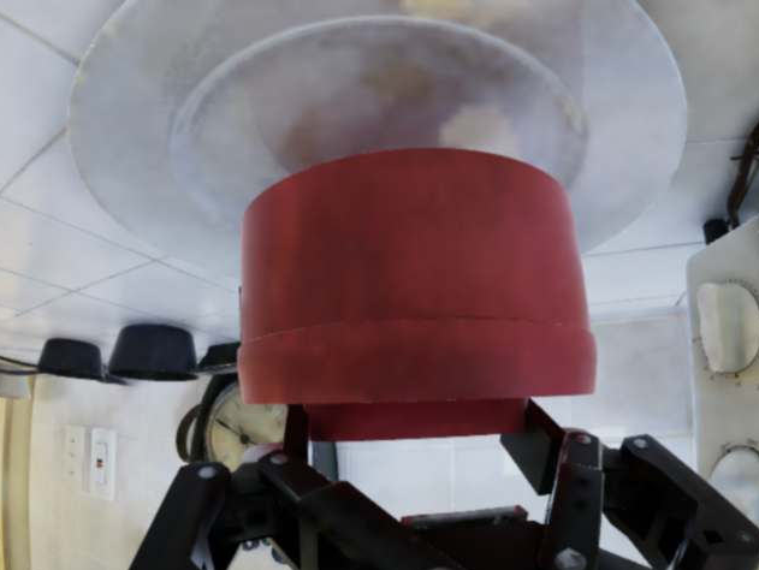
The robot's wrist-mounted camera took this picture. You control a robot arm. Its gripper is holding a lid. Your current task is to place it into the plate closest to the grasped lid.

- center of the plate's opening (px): (380, 198)
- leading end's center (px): (406, 229)
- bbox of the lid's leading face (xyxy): [240, 146, 569, 272]
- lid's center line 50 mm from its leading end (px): (414, 368)
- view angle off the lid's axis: 70°
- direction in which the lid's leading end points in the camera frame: [-0.02, -0.99, 0.11]
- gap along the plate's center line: 7.4 mm
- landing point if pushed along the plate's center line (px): (405, 211)

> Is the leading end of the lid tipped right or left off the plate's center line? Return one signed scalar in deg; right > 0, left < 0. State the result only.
-2

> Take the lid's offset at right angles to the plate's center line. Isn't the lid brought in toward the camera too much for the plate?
No

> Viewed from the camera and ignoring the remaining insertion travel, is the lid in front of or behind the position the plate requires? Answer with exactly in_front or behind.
behind

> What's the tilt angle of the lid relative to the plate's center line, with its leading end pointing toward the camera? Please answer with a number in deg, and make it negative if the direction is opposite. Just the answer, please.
+6

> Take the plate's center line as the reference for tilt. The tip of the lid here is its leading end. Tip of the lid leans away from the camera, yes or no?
No
